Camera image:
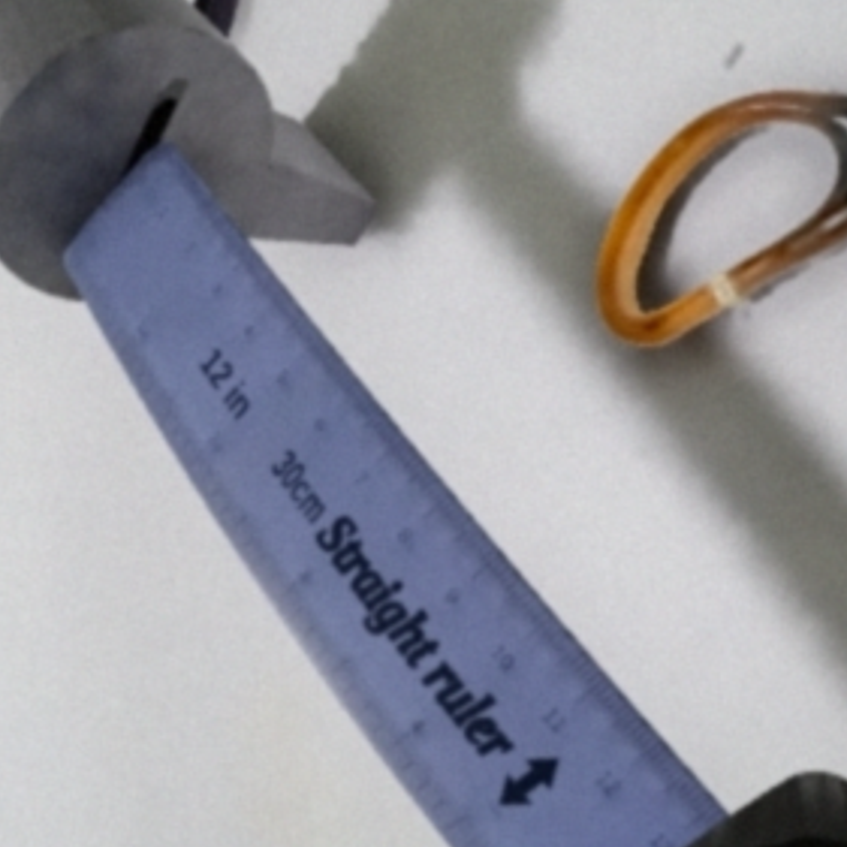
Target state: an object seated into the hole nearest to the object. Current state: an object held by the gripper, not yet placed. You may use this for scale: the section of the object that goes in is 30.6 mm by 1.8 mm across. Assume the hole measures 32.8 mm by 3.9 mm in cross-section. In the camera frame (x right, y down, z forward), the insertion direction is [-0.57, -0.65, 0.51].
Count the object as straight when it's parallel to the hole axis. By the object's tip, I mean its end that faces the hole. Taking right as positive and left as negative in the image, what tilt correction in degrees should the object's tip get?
2°
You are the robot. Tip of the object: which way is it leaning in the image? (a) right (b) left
b
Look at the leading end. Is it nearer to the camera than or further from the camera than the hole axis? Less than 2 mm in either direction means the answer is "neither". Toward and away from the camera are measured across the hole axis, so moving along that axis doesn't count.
neither
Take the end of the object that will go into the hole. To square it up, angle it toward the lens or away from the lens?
Away from the lens
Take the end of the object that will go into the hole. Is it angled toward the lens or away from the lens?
Toward the lens
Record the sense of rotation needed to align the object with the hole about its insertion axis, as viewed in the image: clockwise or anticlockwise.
anticlockwise
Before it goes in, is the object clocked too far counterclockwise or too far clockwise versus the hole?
clockwise
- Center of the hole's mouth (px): [132, 174]
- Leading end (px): [110, 197]
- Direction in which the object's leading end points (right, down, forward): [-0.61, -0.68, 0.42]
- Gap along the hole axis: 0.10 cm
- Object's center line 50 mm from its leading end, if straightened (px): [213, 374]
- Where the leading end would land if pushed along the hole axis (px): [109, 194]
